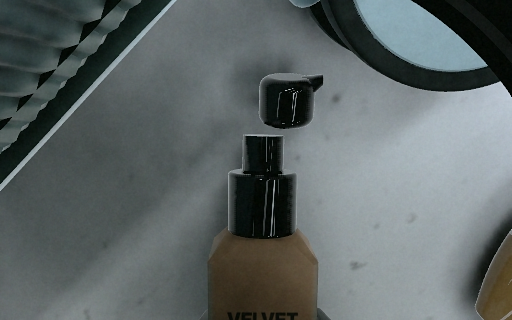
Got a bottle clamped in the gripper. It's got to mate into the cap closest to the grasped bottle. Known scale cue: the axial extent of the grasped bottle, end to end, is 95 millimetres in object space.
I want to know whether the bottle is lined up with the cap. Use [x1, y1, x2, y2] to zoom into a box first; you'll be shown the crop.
[160, 100, 370, 310]
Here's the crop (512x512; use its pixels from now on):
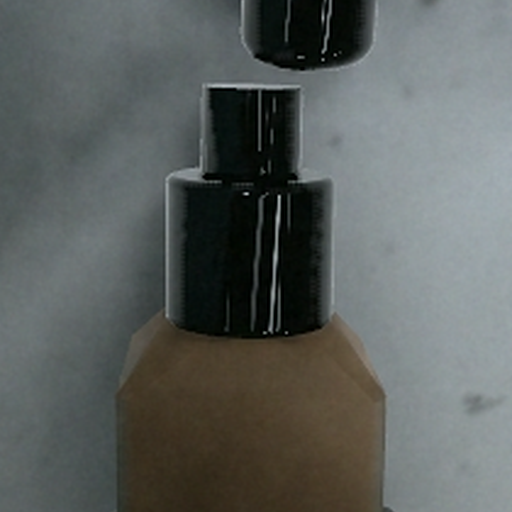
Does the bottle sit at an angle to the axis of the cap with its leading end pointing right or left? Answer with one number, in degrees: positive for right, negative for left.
-1.5
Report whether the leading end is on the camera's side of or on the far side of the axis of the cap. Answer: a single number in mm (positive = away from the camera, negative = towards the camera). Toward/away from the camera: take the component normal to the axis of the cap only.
-2
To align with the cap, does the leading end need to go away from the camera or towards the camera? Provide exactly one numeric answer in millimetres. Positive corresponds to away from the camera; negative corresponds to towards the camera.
2
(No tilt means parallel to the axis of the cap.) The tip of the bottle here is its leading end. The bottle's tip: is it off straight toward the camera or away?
Away, by 14.9°.
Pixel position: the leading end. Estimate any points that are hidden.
(252, 85)
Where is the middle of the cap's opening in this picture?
(306, 56)
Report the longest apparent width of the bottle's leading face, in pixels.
101
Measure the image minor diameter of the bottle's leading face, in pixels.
5
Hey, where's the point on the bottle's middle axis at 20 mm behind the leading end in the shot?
(250, 260)
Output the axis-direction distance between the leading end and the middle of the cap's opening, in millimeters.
3
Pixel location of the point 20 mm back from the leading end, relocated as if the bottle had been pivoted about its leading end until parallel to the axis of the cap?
(247, 246)
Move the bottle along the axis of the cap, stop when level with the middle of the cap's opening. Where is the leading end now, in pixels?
(253, 58)
